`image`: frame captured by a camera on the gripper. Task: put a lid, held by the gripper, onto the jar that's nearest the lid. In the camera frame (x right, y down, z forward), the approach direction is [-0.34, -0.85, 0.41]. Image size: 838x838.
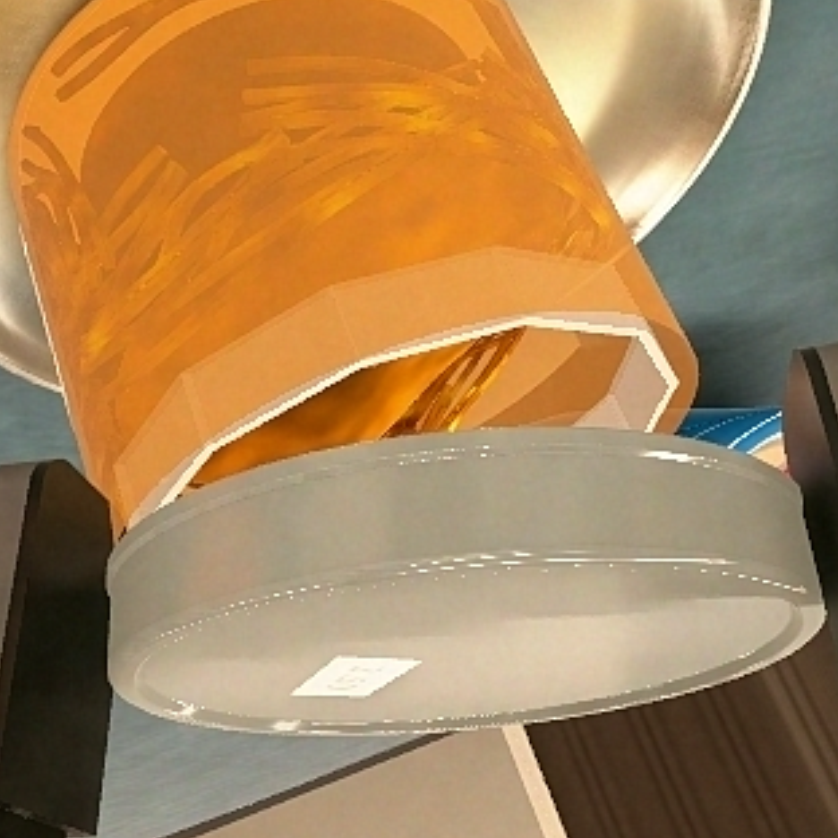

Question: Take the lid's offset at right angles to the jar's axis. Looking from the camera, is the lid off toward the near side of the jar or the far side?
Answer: Near side

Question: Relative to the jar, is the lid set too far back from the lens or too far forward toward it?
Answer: Too far forward toward the lens, 8.2 mm.

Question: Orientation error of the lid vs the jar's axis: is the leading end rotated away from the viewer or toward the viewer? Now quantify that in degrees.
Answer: 0°
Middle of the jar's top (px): (417, 491)
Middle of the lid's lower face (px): (459, 568)
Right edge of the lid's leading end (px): (803, 527)
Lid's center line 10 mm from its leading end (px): (467, 646)
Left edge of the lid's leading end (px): (131, 607)
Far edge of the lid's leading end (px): (488, 645)
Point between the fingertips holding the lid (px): (423, 404)
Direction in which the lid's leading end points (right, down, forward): [-0.08, -0.91, 0.40]
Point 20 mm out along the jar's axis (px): (467, 624)
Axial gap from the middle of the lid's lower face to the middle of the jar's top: 15.2 mm
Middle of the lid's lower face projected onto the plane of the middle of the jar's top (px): (419, 464)
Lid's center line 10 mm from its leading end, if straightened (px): (488, 641)
